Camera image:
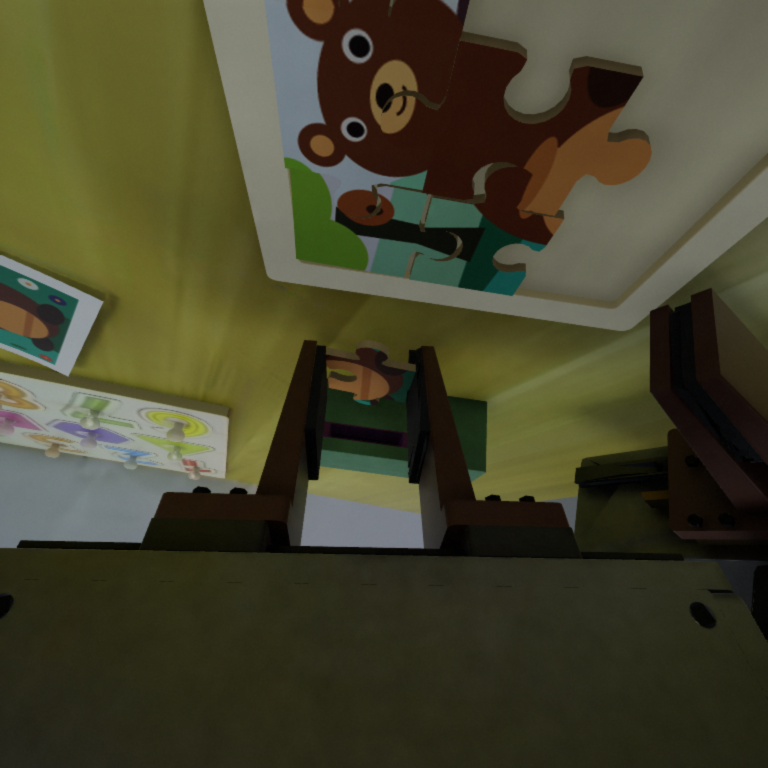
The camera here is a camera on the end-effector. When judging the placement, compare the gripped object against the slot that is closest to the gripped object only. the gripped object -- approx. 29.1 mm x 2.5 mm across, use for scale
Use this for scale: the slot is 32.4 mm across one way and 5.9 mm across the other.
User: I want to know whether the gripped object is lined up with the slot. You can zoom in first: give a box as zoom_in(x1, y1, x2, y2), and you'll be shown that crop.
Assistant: zoom_in(300, 340, 450, 490)
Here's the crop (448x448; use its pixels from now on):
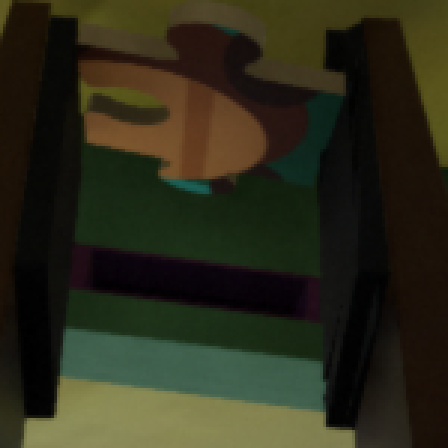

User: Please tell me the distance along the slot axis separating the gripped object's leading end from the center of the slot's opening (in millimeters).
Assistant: 20.7 mm

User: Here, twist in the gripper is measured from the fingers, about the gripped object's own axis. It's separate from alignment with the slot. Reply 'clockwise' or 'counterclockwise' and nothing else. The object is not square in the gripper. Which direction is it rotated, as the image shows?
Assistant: clockwise

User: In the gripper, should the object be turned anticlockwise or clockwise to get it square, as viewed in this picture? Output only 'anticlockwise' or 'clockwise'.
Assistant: anticlockwise

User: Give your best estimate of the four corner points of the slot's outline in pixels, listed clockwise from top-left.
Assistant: (91, 248), (308, 278), (304, 317), (84, 286)

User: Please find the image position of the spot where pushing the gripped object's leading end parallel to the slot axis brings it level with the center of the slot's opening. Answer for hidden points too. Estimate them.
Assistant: (188, 233)

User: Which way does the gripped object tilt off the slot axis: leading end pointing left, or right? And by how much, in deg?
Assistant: Right, 1 degree

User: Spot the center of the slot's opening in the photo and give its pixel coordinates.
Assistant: (197, 282)

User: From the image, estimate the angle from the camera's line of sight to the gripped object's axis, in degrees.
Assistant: 20 degrees

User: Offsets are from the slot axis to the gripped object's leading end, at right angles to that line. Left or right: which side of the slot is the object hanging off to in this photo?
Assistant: left

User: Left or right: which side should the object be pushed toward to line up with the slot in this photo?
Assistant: right

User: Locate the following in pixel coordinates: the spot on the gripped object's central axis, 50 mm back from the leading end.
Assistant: (218, 13)

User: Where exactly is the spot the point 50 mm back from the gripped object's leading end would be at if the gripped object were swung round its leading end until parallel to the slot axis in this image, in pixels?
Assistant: (229, 5)

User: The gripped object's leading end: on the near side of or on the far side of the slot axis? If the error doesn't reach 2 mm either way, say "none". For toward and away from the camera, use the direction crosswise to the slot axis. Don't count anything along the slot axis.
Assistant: Far side

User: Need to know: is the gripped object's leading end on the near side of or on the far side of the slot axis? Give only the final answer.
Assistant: Far side

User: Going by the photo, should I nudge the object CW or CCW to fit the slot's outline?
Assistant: Nudge it 4° CCW.

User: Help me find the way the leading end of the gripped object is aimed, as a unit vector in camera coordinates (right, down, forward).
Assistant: [-0.08, 0.38, 0.92]

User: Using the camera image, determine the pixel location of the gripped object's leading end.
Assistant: (197, 183)
